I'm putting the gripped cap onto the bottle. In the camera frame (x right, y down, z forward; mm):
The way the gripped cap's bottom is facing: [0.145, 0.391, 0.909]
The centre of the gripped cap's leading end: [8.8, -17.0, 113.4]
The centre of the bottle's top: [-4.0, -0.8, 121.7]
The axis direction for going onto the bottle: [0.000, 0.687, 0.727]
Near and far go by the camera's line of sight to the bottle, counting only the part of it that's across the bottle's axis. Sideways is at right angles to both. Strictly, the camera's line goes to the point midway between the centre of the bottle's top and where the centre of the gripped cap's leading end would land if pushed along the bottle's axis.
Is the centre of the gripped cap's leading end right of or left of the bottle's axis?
right
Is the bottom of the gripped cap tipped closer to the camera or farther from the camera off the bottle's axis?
farther
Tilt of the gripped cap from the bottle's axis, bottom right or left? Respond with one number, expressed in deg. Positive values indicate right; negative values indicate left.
8
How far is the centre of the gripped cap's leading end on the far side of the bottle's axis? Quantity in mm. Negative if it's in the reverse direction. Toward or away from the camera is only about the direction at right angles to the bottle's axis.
6.5
